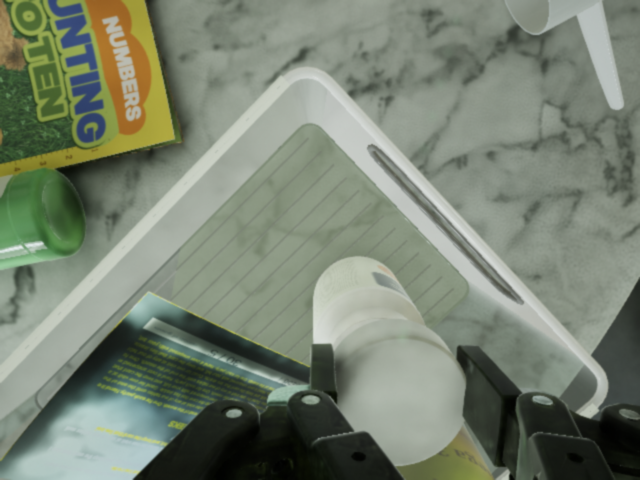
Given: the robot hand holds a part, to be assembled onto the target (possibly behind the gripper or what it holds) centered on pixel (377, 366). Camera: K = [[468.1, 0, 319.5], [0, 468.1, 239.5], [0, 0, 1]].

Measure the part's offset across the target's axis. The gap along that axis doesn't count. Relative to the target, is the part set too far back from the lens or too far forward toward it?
Too far forward toward the lens, 3.6 mm.
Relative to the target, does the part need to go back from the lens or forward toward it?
Back from the lens, 3.6 mm.
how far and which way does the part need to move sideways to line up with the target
2.8 mm left
